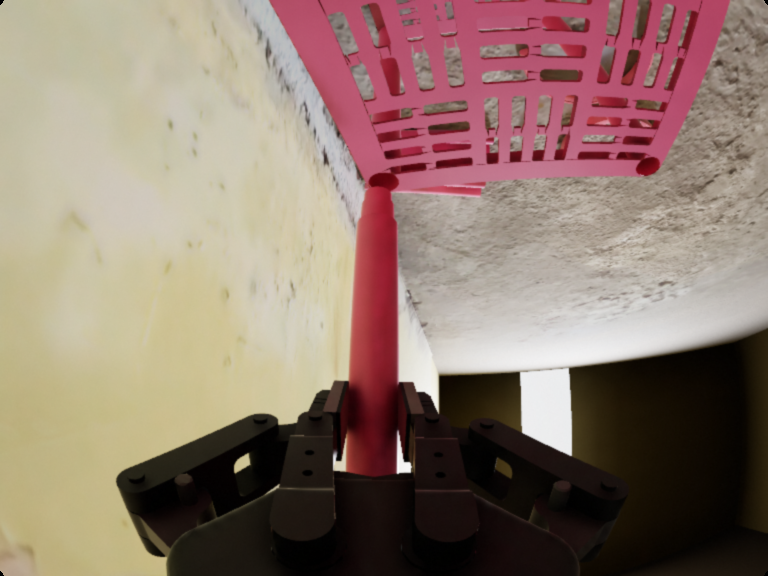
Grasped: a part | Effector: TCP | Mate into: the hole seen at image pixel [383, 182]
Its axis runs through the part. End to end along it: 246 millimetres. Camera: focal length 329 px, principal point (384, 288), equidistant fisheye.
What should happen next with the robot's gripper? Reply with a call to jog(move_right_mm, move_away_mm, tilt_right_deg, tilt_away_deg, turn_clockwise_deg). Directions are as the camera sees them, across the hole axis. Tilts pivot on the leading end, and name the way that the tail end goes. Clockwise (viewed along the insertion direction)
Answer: jog(3.6, 9.5, -1, 5, 0)

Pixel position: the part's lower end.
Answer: (378, 195)

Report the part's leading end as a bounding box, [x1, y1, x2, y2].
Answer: [364, 186, 391, 204]

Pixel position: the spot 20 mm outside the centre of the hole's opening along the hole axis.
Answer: (383, 204)

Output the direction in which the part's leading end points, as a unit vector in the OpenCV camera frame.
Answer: [0.01, -0.90, 0.44]

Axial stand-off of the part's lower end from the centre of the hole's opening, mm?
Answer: 19.8 mm

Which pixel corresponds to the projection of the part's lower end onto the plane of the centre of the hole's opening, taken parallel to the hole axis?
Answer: (379, 173)

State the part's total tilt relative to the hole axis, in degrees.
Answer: 5.3 deg
